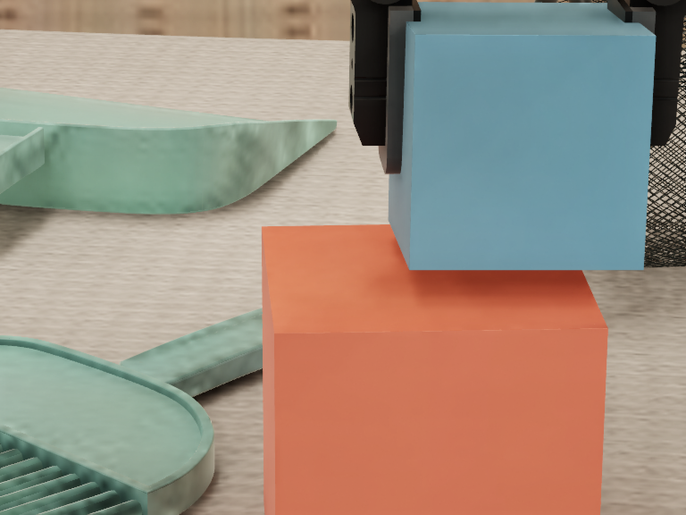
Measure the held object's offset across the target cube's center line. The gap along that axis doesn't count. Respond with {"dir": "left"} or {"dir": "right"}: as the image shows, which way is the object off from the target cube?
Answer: {"dir": "right"}

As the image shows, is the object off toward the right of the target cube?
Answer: Yes

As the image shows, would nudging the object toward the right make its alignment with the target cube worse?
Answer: Yes

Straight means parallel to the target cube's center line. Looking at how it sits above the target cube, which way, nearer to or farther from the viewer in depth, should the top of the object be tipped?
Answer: Toward the viewer

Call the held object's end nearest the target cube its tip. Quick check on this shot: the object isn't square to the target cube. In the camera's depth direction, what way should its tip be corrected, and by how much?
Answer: Away from the camera, 6.2°

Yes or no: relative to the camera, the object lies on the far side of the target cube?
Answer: Yes

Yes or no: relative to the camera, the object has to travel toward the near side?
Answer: Yes
